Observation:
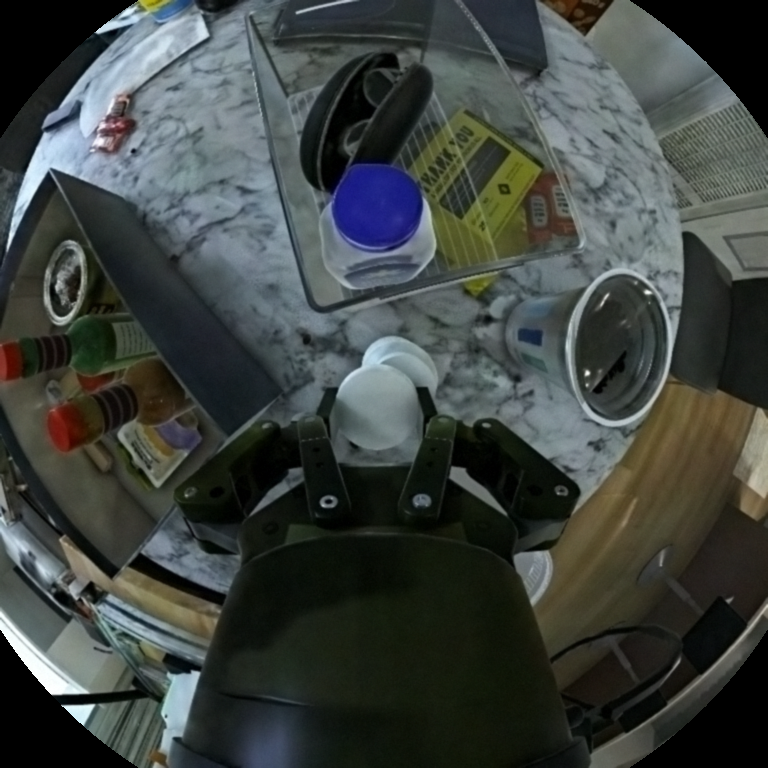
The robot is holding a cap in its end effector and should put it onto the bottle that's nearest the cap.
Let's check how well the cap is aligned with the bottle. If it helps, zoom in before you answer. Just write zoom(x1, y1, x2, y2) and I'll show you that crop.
zoom(290, 300, 480, 490)
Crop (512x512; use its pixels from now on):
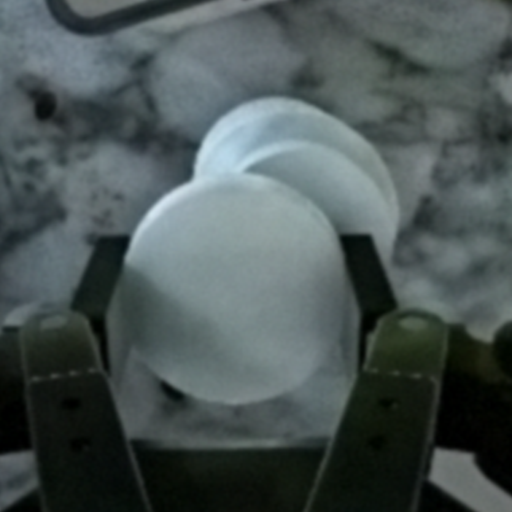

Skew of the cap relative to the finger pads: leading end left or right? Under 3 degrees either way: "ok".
ok

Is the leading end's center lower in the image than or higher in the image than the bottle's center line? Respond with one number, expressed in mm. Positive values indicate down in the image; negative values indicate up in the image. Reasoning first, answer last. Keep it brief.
Leading end at (235, 281), bottle at (302, 242)
Gap along the axis ≈ 7.2 mm
Pushed straight on, it lands at (234, 272)
Its miss has a component of 29.9 px down in the image
Scale that way ≈ 4.47 px/mm
Offset = 29.9 / 4.47 = 6.7 mm
=> 6.7

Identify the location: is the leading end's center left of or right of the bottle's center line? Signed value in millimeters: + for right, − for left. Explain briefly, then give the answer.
Leading end at (235, 281), bottle at (302, 242)
Gap along the axis ≈ 7.2 mm
Pushed straight on, it lands at (234, 272)
Its miss has a component of 67.6 px left
Scale that way ≈ 4.6 px/mm
Offset = 67.6 / 4.6 = 14.7 mm
=> -14.7
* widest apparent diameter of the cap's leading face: 221 px
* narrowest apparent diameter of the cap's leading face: 209 px
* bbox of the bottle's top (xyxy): [208, 148, 394, 332]
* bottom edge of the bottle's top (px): (301, 332)
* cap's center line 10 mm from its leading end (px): (235, 297)
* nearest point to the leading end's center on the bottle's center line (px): (305, 250)
